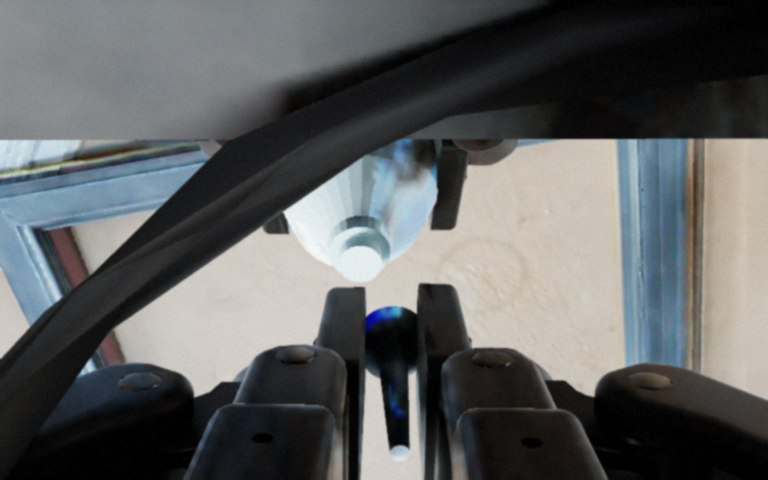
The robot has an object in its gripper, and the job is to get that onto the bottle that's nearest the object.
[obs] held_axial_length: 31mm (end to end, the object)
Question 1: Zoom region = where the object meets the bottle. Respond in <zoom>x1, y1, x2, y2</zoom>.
<zoom>190, 60, 610, 480</zoom>
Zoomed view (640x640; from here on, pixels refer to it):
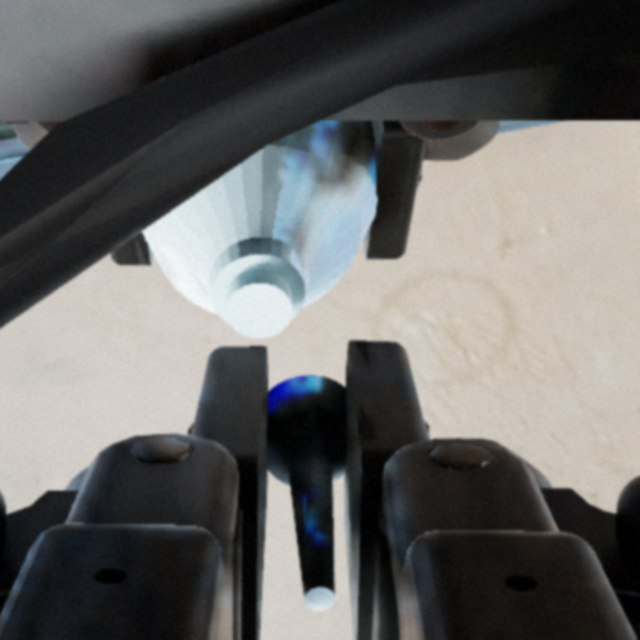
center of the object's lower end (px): (307, 422)
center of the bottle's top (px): (259, 311)
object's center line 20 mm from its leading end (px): (315, 530)
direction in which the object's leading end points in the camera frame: [-0.04, -0.47, 0.88]
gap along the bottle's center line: 27 mm
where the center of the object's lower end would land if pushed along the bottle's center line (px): (298, 298)

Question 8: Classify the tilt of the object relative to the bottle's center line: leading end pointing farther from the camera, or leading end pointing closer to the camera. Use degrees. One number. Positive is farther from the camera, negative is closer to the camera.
+4

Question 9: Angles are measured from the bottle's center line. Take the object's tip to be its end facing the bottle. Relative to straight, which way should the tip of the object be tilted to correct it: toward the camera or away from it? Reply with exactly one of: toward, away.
toward

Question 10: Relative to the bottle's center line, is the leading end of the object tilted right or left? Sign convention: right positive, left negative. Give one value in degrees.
0

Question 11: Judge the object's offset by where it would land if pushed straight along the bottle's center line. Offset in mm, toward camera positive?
2 mm

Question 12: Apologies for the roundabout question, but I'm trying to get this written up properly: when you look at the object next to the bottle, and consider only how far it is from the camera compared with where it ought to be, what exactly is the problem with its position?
It's too close to the camera
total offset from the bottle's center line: 6 mm
